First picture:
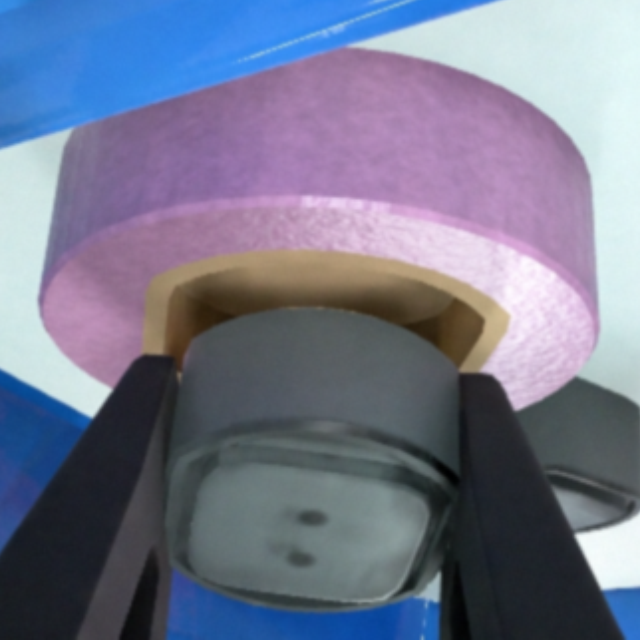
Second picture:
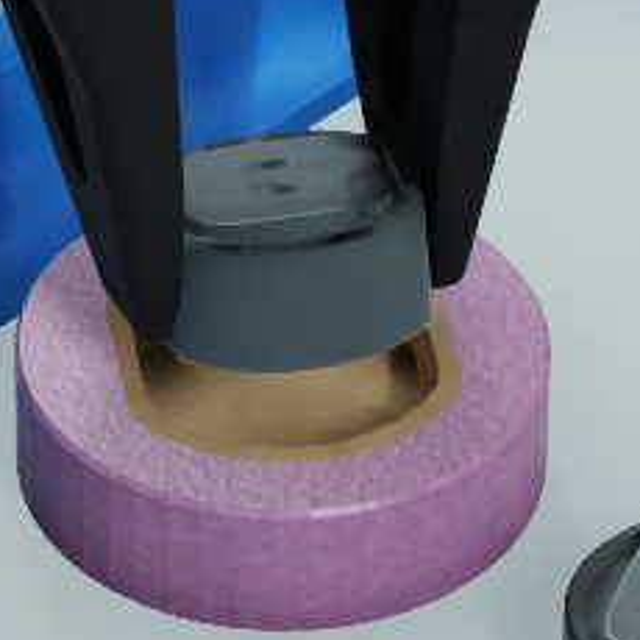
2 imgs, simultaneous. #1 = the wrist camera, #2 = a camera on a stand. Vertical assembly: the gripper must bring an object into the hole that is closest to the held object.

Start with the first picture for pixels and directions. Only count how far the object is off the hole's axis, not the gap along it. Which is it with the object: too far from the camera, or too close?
Too far from the camera, 3 mm.
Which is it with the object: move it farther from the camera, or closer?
Move it closer to the camera, 3 mm.
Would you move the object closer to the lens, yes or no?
Yes
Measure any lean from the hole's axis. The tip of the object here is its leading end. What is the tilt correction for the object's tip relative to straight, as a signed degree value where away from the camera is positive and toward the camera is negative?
-17°
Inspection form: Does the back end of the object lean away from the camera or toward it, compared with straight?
The back end leans 17° toward the camera.
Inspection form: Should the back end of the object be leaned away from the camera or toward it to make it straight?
The back end should be leaned 17° away from the camera.
